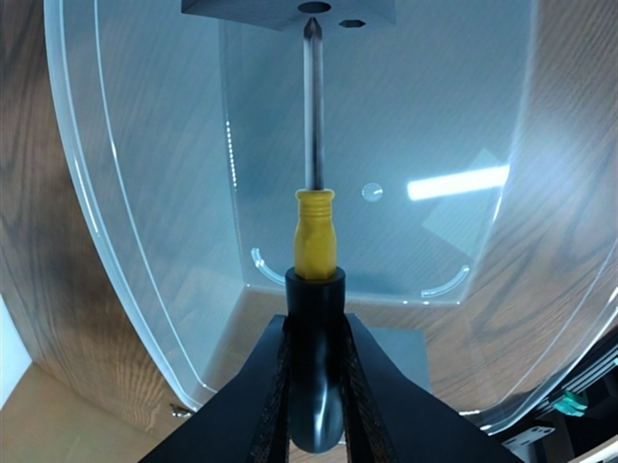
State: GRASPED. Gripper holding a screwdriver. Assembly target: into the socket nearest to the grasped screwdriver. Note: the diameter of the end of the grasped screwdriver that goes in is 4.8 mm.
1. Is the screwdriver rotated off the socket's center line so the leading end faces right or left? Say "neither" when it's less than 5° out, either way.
neither
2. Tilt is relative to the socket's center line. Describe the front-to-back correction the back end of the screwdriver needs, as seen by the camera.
Leaning away from the camera
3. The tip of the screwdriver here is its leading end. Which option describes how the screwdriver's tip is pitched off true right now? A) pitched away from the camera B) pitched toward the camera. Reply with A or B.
A
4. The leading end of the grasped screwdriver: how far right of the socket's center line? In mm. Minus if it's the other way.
-0.6
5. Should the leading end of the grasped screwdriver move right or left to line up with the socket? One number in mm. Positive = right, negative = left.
0.6
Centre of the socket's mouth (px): (314, 7)
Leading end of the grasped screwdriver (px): (312, 17)
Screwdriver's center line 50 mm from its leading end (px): (315, 196)
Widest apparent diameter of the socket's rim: 34 px
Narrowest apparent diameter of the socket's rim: 12 px
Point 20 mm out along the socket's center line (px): (316, 74)
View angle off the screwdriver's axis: 64.1°
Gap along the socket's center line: 3.0 mm
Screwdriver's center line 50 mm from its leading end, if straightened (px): (317, 193)
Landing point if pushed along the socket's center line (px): (312, 8)
